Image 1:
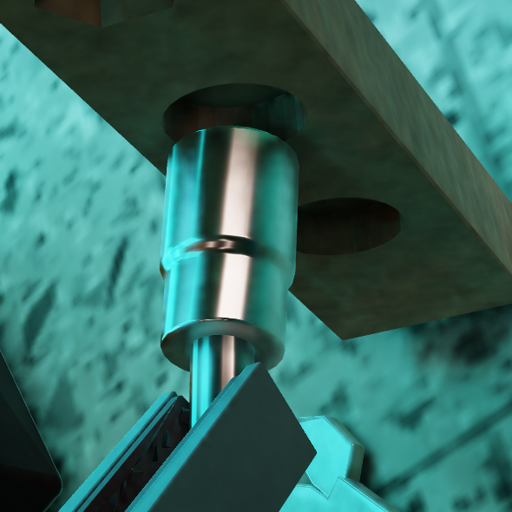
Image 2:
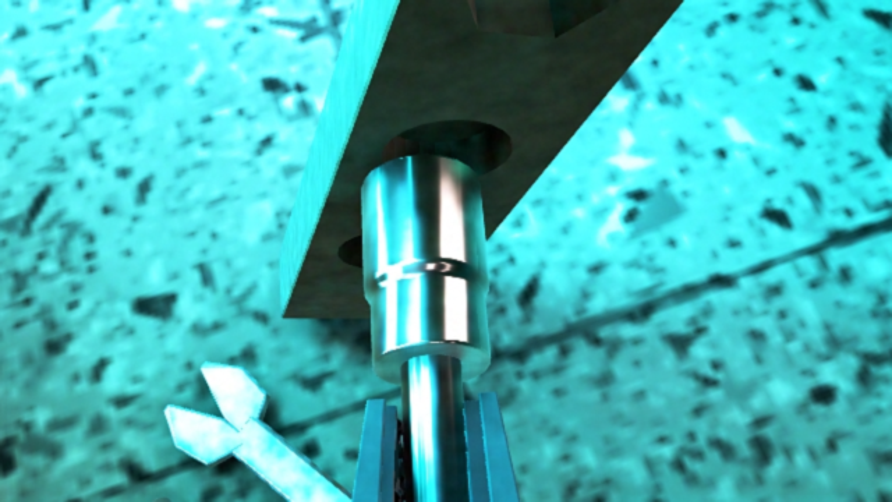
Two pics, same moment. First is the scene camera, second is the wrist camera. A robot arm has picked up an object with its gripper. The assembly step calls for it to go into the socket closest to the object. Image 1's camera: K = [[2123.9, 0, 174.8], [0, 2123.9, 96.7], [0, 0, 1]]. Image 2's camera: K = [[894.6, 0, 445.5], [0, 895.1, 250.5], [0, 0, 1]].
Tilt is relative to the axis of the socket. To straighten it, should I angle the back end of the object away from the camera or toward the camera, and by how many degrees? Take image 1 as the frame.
Away from the camera, 5.4 degrees
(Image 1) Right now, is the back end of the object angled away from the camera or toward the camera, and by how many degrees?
Toward the camera, 5.4 degrees
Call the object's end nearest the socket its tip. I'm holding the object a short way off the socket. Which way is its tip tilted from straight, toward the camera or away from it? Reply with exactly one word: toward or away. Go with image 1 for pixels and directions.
away
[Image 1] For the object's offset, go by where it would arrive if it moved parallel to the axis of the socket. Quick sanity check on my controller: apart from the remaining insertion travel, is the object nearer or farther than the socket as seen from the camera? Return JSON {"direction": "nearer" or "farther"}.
{"direction": "farther"}
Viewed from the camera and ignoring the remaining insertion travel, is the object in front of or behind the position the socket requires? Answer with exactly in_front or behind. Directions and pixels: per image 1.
behind
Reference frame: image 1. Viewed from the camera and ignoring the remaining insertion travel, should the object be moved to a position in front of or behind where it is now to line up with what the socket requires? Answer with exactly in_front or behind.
in_front
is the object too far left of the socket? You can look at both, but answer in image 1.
yes
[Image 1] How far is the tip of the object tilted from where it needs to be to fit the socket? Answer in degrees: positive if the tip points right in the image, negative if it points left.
+5.8°
